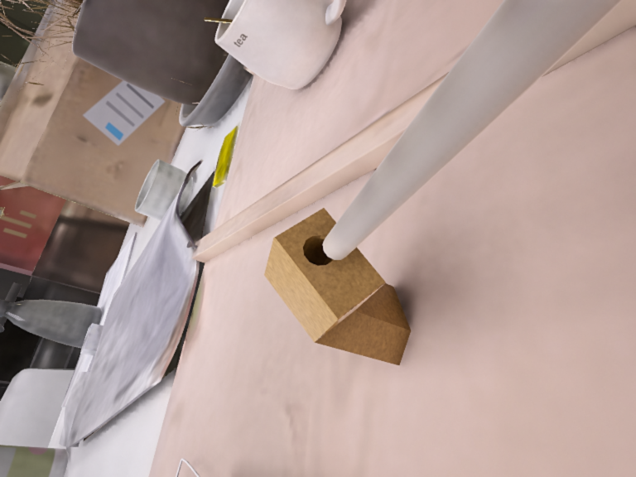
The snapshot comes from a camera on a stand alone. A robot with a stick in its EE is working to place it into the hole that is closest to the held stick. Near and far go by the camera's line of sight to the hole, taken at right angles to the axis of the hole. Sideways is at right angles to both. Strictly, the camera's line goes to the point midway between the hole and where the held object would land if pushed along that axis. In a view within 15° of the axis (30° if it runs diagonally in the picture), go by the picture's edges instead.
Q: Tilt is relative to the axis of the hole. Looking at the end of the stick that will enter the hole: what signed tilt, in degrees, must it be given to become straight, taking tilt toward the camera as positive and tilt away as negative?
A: -3°
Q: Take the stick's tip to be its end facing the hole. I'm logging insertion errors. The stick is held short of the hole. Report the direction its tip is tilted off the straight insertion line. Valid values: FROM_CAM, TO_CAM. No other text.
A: TO_CAM
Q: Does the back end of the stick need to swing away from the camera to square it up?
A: No
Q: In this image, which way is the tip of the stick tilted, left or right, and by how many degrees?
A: Left, 6 degrees
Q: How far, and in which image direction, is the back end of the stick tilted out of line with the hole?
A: 6° to the right
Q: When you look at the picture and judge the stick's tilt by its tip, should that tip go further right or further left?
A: The tip should go further right.
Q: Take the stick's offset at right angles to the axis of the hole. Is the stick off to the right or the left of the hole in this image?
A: The right
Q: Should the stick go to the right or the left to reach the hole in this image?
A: The left
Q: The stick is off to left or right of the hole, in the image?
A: Right
